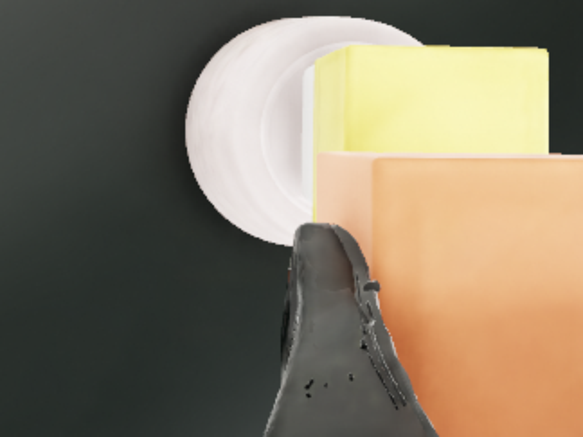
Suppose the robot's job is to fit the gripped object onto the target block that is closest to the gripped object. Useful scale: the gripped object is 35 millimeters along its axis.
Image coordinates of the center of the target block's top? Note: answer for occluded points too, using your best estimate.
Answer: [446, 146]

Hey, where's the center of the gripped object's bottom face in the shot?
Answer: [431, 268]

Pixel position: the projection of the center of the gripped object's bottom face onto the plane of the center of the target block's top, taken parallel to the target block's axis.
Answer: [401, 252]

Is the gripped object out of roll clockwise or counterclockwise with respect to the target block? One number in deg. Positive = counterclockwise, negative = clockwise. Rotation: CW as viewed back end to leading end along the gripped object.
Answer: 0.8

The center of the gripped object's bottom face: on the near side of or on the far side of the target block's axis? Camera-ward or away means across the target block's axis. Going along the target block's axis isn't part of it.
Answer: near side

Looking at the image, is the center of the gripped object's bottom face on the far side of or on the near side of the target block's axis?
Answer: near side

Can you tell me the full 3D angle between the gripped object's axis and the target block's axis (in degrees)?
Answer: 0.9°
